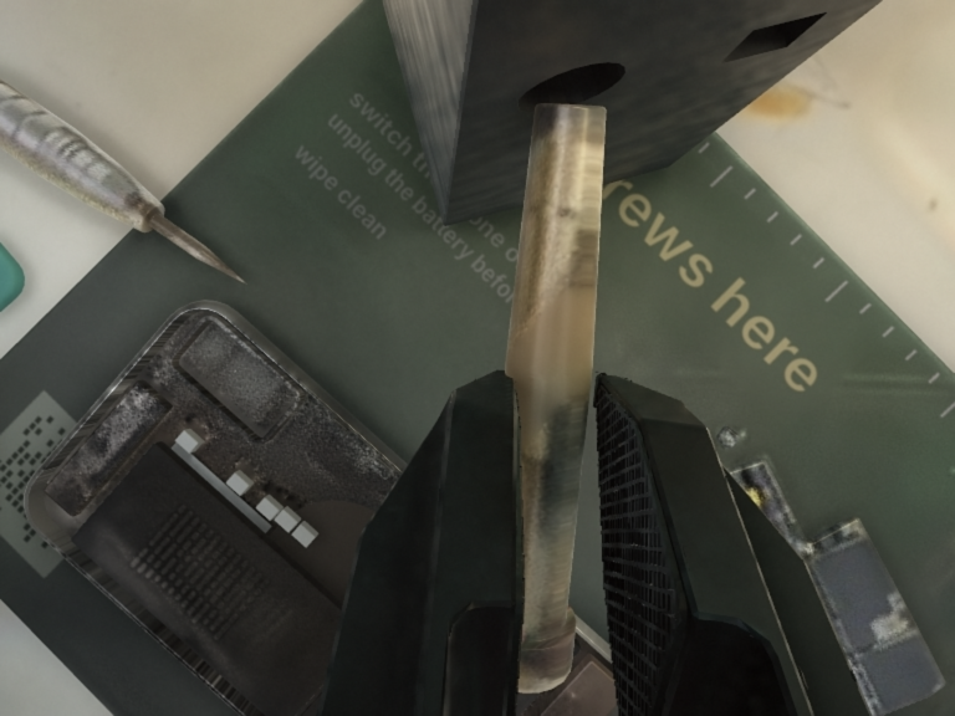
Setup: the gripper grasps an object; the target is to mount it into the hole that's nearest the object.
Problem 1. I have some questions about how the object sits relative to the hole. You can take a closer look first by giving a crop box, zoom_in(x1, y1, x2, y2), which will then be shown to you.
zoom_in(350, 0, 790, 440)
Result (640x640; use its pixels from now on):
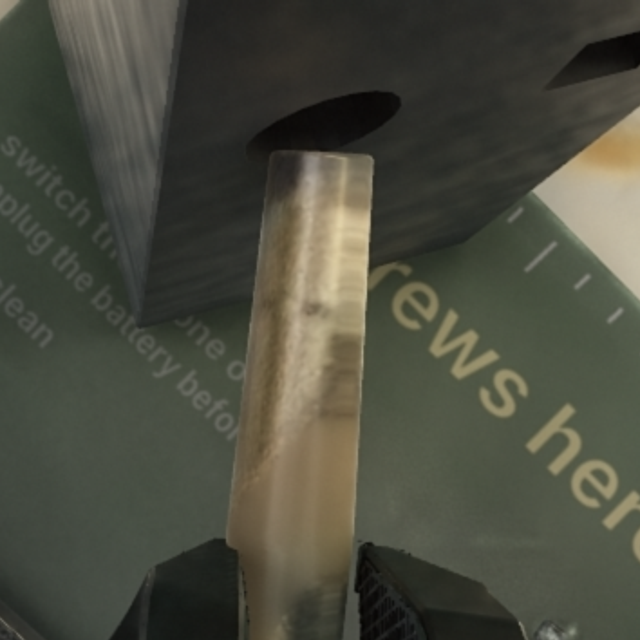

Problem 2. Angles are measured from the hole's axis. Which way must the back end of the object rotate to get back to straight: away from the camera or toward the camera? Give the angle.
Toward the camera, 14°

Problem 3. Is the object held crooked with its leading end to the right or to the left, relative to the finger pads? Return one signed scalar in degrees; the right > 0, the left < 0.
-1

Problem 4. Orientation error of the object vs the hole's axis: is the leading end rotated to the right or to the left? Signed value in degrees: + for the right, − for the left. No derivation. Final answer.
21

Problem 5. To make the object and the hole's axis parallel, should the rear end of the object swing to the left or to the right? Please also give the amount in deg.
Right, 21°

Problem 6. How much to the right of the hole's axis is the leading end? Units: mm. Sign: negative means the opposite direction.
-0.5

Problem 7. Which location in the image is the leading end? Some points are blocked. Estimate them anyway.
[321, 153]

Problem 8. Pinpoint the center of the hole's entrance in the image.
[322, 129]

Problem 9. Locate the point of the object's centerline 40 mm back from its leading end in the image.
[286, 575]

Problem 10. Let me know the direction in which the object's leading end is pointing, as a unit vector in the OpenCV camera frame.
[0.05, -0.95, -0.32]

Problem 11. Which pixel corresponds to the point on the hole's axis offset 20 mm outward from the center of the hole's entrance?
[381, 349]

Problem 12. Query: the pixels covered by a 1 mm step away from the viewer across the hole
3.5

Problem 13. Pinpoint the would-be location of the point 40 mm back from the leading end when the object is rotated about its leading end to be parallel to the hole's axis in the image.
[439, 591]

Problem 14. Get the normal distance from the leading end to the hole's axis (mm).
0.6 mm
